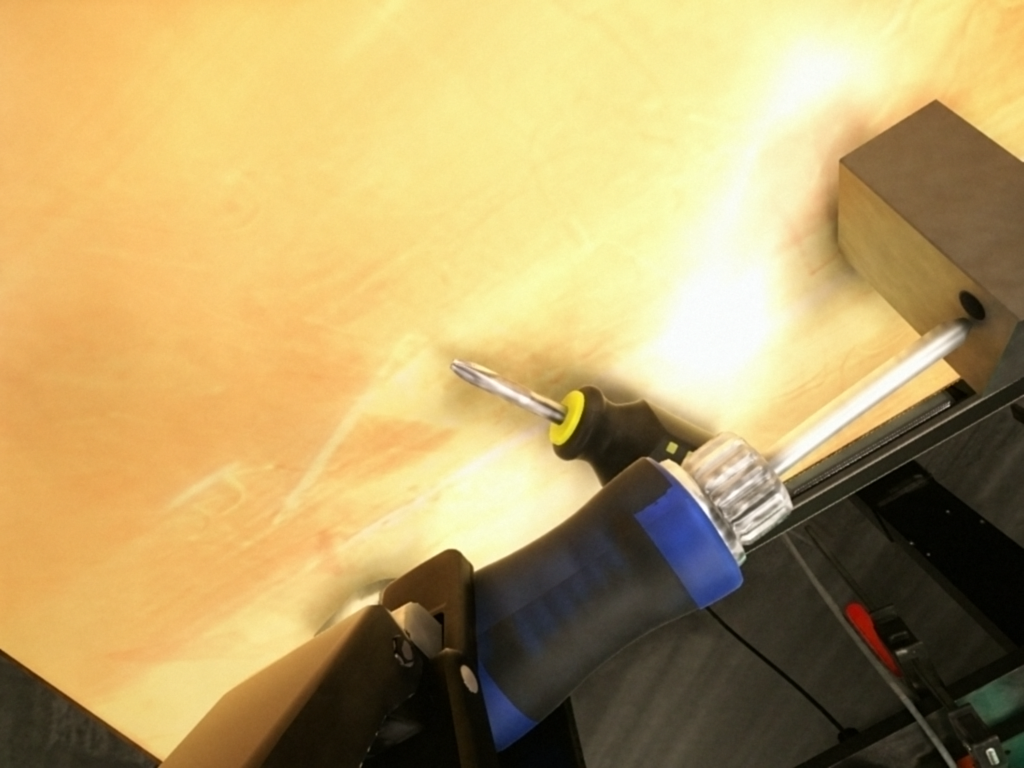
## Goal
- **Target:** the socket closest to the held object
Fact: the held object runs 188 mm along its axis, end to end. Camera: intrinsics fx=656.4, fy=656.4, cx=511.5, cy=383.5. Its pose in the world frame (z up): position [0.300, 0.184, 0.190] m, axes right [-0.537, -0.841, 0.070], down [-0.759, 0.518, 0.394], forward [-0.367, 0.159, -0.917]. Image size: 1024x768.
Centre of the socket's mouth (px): (972, 306)
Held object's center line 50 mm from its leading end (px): (787, 448)
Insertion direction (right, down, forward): [0.84, -0.52, -0.16]
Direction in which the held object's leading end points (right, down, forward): [0.82, -0.58, -0.02]
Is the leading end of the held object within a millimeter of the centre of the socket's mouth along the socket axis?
Yes
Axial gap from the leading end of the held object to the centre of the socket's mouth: 0 mm
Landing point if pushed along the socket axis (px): (968, 322)
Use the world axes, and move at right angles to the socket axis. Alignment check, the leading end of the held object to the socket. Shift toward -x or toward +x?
+x
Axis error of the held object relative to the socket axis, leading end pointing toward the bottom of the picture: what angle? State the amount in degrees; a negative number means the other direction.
-6
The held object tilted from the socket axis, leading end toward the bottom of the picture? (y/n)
No
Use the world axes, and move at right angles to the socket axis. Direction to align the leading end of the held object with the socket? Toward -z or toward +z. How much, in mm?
+z, 4 mm
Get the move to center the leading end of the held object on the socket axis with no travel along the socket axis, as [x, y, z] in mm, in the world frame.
[5.8, 0.0, 3.7]
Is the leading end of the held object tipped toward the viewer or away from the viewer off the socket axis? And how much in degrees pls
Away, 7°
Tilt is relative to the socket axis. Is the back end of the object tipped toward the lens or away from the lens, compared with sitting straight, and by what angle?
Toward the lens, 7°
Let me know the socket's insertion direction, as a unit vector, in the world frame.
[0.00, -1.00, 0.00]
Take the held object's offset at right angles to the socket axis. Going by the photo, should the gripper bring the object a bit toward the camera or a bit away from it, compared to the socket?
A bit toward the camera, 6 mm.
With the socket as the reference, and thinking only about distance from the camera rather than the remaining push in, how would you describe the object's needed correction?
Closer to the camera
